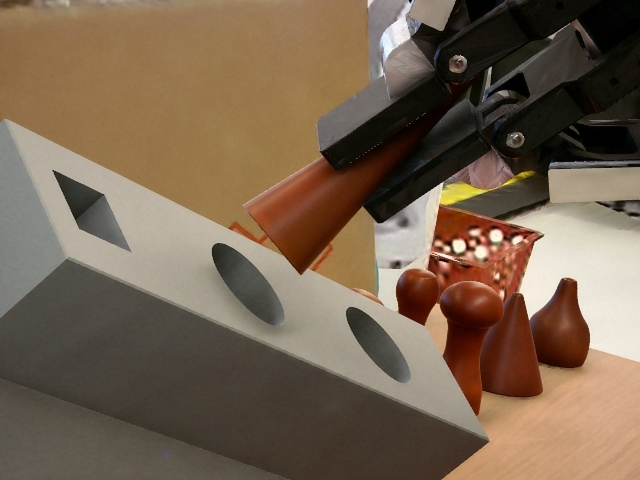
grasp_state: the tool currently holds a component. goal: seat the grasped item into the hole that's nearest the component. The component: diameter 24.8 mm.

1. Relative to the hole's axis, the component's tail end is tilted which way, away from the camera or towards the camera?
away
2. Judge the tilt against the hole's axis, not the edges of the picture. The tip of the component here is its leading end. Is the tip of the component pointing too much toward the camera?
Yes
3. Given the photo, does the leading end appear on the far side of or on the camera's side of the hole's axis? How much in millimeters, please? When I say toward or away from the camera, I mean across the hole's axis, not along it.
camera's side, 18.3 mm
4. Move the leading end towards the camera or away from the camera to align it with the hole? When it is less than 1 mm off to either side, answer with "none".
away
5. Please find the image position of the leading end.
(271,240)
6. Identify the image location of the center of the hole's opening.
(248,284)
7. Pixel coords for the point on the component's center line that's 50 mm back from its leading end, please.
(412,122)
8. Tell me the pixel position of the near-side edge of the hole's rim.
(235,295)
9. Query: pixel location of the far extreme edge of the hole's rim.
(261,273)
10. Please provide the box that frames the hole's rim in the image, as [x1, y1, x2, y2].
[211, 243, 284, 325]
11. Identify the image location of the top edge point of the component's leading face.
(241,205)
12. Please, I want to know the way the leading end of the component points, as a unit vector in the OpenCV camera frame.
[-0.77, 0.64, -0.02]
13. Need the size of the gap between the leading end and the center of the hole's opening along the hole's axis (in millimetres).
19.5 mm
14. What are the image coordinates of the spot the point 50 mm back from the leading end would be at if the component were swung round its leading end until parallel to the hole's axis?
(408,123)
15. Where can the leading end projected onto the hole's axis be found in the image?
(298,241)
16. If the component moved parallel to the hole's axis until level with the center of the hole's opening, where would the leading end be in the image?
(219,284)
